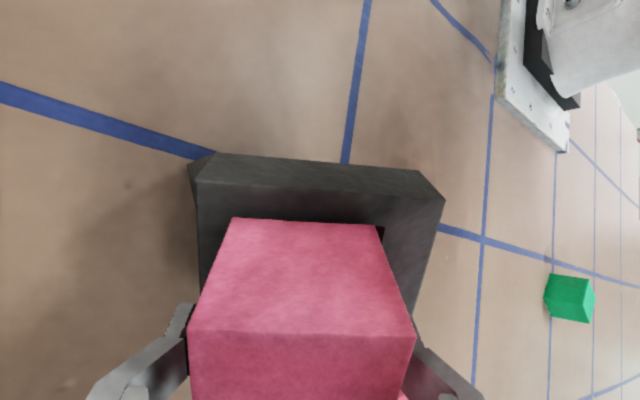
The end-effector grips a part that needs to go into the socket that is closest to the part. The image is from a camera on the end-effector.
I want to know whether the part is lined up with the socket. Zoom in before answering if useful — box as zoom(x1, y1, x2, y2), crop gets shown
zoom(190, 100, 490, 400)
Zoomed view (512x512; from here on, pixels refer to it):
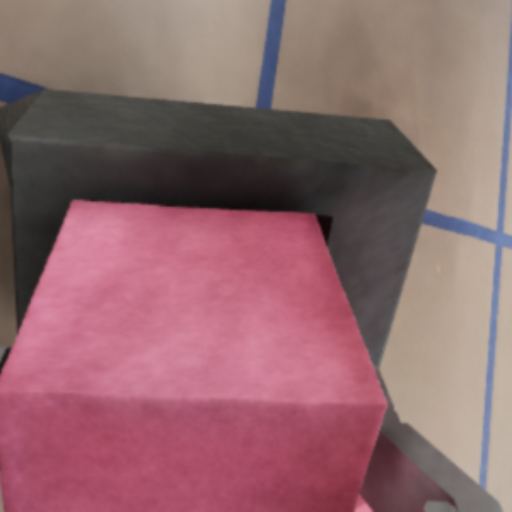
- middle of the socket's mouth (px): [195, 311]
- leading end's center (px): [184, 303]
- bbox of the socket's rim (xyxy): [75, 197, 333, 404]
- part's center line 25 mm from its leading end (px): [184, 376]
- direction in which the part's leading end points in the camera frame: [-0.06, -0.43, 0.90]
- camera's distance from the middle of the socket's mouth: 15.6 cm
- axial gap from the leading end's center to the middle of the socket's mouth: 1.7 mm
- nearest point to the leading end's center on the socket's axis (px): [195, 315]
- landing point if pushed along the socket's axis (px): [184, 299]
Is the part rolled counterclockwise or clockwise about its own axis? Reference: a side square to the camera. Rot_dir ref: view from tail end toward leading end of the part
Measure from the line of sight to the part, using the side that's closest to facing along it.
clockwise
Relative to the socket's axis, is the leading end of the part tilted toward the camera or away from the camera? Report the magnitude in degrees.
1.0 deg toward
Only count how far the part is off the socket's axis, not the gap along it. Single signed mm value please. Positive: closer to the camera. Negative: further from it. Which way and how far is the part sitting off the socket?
3.8
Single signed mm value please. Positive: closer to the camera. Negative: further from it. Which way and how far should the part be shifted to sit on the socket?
-3.8
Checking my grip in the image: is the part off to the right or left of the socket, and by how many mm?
Left, 2.9 mm
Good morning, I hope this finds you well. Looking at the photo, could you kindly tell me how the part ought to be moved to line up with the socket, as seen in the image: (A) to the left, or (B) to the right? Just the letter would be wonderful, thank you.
B
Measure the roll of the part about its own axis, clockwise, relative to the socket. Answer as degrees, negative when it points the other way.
-0.3
